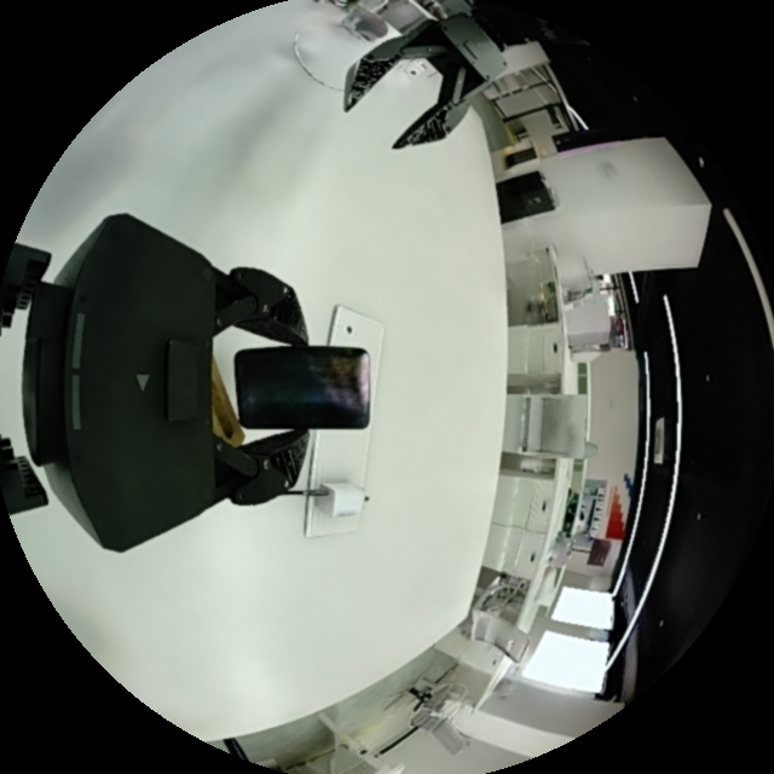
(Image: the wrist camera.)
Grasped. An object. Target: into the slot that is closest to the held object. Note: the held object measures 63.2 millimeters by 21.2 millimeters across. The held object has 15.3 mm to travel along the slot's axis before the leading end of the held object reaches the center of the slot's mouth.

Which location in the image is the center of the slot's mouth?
(214, 395)
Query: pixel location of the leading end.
(237, 388)
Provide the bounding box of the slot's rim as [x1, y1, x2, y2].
[195, 351, 232, 439]
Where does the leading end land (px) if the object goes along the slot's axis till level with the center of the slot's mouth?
(220, 394)
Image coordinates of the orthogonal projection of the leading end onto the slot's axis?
(232, 388)
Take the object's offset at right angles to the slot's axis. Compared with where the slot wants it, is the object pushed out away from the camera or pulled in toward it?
Pushed out
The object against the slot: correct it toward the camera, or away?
toward the camera
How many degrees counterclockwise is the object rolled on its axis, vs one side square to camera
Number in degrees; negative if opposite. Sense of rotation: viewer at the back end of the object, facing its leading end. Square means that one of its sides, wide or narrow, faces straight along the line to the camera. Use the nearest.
10
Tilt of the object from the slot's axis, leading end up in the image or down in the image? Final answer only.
up
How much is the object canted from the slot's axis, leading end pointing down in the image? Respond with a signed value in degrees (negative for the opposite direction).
-19
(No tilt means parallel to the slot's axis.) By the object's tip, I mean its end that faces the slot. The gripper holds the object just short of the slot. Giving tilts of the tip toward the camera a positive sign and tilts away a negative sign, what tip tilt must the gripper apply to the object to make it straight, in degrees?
+12°
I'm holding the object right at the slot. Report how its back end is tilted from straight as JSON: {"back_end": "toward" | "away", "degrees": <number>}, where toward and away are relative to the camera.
{"back_end": "toward", "degrees": 12}
